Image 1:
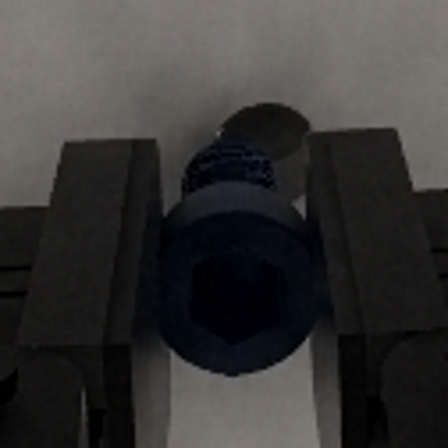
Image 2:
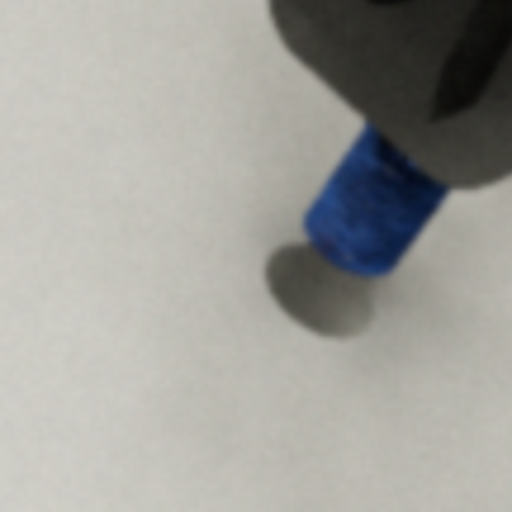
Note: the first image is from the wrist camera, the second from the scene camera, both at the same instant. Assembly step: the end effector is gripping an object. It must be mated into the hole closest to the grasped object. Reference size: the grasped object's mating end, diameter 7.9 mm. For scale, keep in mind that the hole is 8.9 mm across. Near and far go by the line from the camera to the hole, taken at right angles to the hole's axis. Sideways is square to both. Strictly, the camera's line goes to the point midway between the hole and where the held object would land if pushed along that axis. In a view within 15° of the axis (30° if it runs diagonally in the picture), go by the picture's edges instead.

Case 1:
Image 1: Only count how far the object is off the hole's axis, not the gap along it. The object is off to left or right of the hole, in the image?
Left

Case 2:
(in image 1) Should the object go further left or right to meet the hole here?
right

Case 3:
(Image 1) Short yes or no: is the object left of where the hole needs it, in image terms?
Yes

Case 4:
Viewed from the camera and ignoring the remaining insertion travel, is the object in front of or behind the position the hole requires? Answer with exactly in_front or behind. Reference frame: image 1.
behind

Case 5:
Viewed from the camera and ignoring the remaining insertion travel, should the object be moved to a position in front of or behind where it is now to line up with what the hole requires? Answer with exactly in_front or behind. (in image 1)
in_front

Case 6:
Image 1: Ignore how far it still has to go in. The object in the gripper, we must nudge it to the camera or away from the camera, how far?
To the camera, 1.6 mm.
